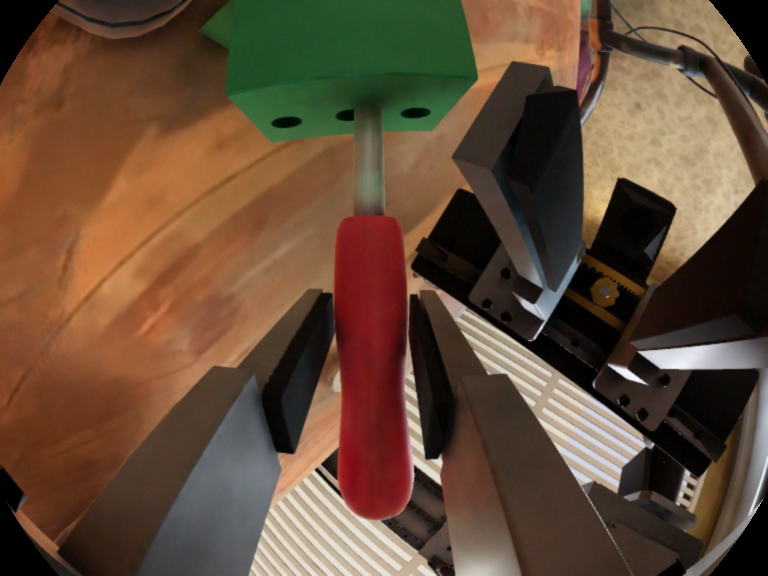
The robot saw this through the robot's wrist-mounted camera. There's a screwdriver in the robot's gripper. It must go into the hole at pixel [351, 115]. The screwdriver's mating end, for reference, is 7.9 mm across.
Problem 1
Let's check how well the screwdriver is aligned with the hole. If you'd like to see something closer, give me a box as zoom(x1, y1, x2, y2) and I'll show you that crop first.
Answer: zoom(280, 70, 440, 230)
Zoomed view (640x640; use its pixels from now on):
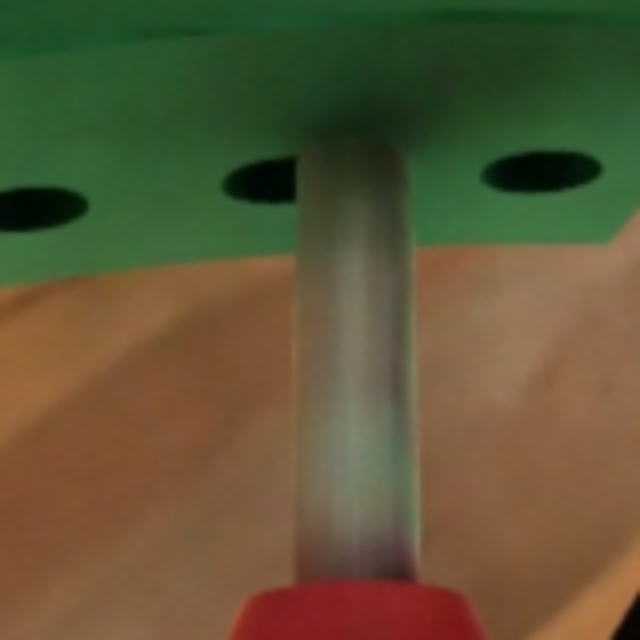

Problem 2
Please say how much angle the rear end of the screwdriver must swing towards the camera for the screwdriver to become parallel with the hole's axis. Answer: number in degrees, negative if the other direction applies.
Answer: -10

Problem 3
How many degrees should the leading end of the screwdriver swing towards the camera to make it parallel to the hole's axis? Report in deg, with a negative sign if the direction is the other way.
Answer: 10

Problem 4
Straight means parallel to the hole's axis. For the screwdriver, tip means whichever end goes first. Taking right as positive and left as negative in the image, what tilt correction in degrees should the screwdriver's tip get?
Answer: -4°

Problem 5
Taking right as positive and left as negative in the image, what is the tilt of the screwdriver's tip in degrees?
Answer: 4°

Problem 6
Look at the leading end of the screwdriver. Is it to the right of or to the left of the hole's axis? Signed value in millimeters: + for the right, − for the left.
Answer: 5

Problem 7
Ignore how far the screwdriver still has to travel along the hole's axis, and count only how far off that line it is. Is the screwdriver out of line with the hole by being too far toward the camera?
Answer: Yes

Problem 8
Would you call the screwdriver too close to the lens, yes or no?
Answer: Yes

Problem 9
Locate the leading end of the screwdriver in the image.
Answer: [354, 164]

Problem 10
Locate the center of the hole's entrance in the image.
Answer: [284, 181]

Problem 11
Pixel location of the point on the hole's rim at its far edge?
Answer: [287, 202]

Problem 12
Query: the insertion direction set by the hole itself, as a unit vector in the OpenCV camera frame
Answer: [-0.08, -0.98, -0.20]

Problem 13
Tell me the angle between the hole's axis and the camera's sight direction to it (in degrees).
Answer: 68

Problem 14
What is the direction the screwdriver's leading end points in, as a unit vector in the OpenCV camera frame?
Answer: [-0.02, -1.00, -0.03]

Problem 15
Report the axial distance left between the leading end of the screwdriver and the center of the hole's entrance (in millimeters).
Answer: 2

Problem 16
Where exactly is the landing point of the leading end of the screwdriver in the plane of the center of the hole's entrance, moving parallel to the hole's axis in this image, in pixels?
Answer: [352, 139]
